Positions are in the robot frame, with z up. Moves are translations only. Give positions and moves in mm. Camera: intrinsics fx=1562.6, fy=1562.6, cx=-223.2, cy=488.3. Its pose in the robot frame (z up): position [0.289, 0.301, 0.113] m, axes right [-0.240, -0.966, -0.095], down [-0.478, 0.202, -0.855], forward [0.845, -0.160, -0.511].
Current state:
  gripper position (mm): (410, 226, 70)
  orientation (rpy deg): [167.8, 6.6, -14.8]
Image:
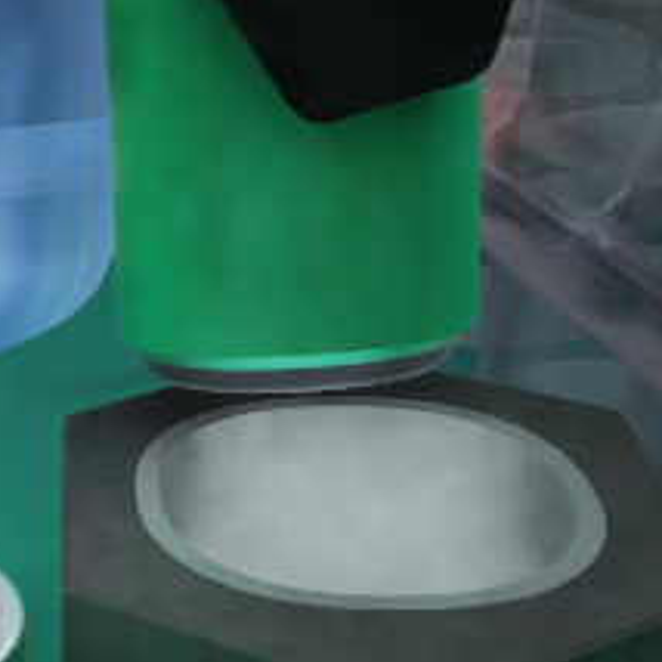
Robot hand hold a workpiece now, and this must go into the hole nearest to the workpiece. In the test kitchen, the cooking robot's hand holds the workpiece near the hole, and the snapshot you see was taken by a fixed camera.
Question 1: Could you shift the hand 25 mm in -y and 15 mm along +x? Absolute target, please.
(425, 201, 70)
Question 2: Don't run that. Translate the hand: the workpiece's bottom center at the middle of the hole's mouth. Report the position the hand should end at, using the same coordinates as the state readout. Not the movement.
(393, 229, 67)
